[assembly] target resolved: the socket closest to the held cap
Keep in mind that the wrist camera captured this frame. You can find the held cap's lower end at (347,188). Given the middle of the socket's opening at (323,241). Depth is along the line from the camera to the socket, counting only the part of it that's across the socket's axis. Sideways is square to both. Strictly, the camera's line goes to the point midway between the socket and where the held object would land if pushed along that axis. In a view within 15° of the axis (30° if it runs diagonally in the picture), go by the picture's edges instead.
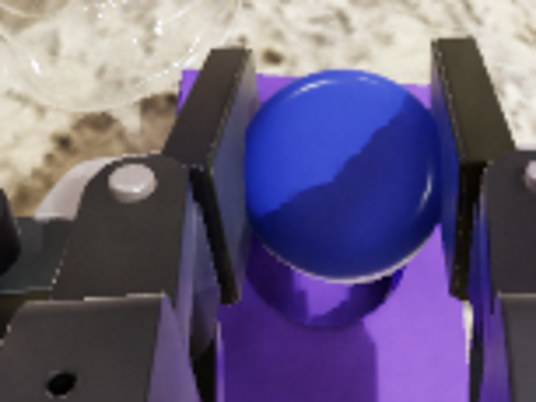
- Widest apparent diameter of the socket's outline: 172 px
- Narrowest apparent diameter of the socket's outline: 161 px
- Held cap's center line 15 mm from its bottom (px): (342,172)
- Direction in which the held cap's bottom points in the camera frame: [0.01, 0.30, 0.96]
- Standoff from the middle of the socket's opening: 20.9 mm
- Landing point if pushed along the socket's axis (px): (330,228)
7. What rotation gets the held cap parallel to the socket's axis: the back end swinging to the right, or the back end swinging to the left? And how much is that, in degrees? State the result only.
6° right
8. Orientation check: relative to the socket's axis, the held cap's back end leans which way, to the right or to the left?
Left
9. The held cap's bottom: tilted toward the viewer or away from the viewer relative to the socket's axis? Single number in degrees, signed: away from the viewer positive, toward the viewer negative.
16
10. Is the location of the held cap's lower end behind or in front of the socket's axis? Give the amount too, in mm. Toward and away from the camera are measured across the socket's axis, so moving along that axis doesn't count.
3.0 mm behind
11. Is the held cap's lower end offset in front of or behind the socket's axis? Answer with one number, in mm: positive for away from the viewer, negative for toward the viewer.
3.0
